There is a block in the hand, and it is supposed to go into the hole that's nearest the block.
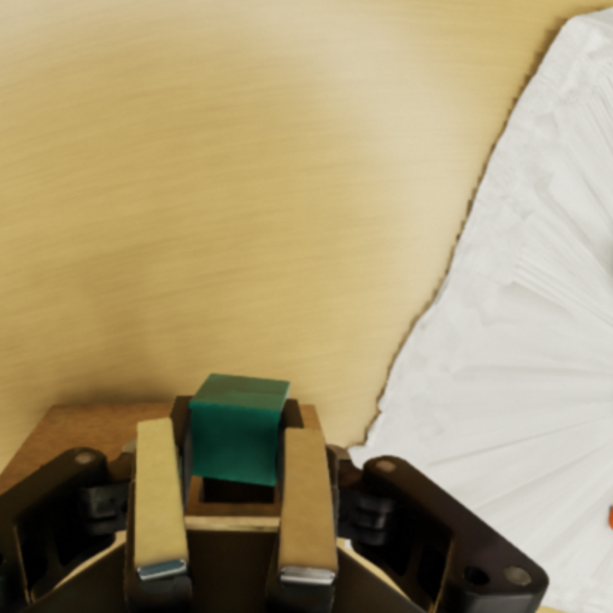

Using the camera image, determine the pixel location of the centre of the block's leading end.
[239, 461]
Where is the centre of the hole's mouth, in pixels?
[238, 483]
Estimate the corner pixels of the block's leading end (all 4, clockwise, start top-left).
[209, 440], [285, 449], [274, 487], [189, 475]
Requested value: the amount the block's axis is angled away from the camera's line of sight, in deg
60
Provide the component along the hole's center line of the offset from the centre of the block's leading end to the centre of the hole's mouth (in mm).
16.4
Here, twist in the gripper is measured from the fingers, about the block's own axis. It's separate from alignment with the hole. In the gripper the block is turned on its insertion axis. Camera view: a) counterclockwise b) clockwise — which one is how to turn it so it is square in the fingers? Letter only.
a
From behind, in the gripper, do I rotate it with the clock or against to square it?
against
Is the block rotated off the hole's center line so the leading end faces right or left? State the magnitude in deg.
1° left
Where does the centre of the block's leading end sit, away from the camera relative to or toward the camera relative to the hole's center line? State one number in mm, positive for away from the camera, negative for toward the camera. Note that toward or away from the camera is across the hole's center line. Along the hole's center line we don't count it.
-12.6
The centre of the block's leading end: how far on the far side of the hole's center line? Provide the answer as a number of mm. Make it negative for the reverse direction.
-12.6
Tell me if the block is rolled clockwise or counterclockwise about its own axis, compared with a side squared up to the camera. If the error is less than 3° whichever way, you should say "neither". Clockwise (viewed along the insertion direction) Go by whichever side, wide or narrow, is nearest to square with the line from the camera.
Clockwise
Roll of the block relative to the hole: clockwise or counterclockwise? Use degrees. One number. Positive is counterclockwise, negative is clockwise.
-12
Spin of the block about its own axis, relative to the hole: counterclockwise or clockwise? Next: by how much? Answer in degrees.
12° clockwise
